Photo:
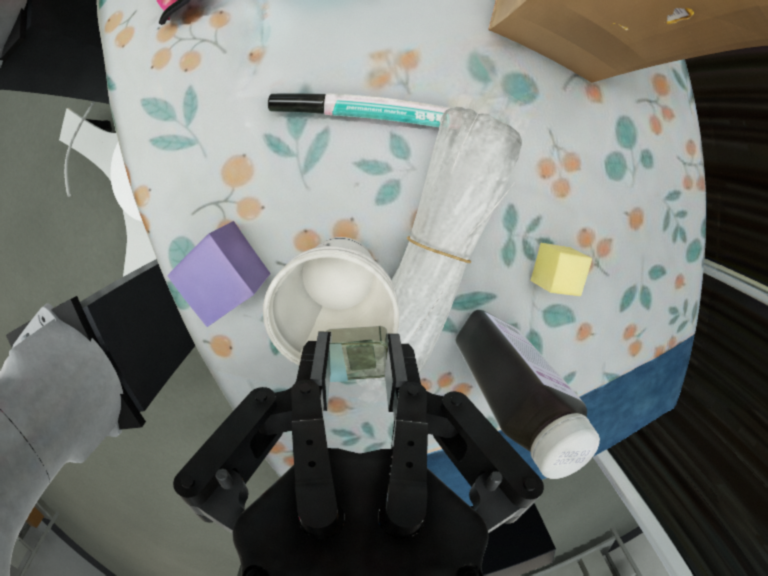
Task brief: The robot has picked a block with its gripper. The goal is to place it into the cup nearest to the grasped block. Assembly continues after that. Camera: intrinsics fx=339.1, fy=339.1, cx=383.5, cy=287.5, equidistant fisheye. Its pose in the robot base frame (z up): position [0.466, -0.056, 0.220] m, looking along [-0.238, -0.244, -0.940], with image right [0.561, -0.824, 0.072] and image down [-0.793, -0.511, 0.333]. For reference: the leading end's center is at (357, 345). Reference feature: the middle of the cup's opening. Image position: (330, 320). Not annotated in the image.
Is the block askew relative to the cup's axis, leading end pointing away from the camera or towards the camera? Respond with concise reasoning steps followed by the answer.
If it were straight, the block would be seen about 29° from end-on
It's seen about 39° from end-on
Its rear end leans 39 - 29 = 10° away from the camera, so its leading end points towards the camera
Answer: Towards
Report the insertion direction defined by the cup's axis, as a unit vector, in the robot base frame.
[0.00, 0.00, -1.00]
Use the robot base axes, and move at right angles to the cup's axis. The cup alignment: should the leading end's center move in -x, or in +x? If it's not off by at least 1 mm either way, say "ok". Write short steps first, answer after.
Move right ≈ -15.9 mm, along [0.46, -0.89, 0.00]
Move away from the camera ≈ -12.0 mm, along [-0.89, -0.46, 0.00]
x: -15.9 × 0.46 + -12.0 × -0.89 = 3.4 mm
Answer: +x
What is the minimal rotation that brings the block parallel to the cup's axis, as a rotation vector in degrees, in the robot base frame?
[-4, 9, 0]
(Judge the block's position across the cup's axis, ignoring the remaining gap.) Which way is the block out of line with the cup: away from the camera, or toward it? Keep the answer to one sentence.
It is out of line away from the camera.
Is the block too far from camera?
Yes
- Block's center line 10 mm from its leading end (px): (357, 357)
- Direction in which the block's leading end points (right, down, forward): [-0.05, -0.49, 0.87]
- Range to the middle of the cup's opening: 18.7 cm
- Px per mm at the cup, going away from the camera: 1.7
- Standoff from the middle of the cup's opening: 4.4 mm
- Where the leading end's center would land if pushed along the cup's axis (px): (357, 341)
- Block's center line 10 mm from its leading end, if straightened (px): (357, 354)
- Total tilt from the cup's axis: 10°
